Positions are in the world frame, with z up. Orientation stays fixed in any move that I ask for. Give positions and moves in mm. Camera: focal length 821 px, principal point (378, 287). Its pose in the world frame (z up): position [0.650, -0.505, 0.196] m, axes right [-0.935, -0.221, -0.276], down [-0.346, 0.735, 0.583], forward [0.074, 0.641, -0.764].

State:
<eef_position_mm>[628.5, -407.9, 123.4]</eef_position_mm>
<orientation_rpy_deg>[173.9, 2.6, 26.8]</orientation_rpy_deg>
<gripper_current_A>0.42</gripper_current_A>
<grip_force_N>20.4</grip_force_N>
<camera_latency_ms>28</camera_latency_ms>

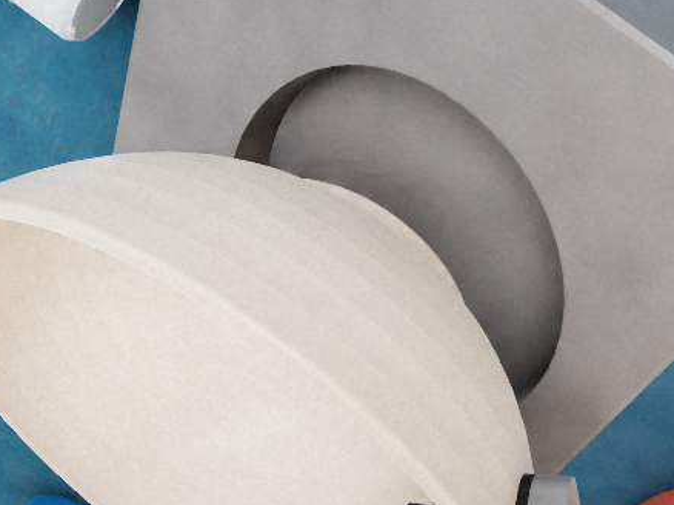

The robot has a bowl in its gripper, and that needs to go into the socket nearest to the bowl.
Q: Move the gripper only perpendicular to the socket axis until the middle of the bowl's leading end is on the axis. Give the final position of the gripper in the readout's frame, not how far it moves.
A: [629.0, -409.1, 123.2]

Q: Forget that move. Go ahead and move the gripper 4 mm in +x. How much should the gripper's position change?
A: [4.0, 0.0, 0.0]
